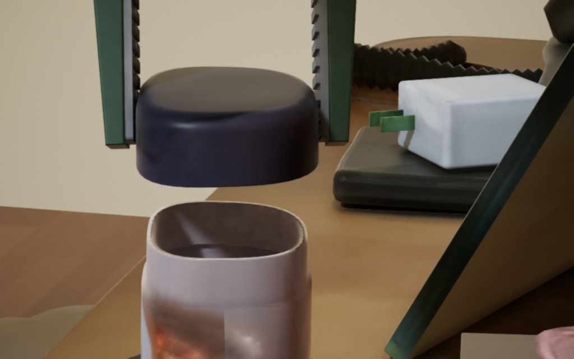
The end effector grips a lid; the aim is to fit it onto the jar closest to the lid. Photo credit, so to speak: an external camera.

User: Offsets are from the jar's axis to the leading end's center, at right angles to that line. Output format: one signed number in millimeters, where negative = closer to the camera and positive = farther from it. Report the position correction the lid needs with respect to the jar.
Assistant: 4
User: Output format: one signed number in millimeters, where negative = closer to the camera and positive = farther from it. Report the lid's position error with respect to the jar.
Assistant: -4
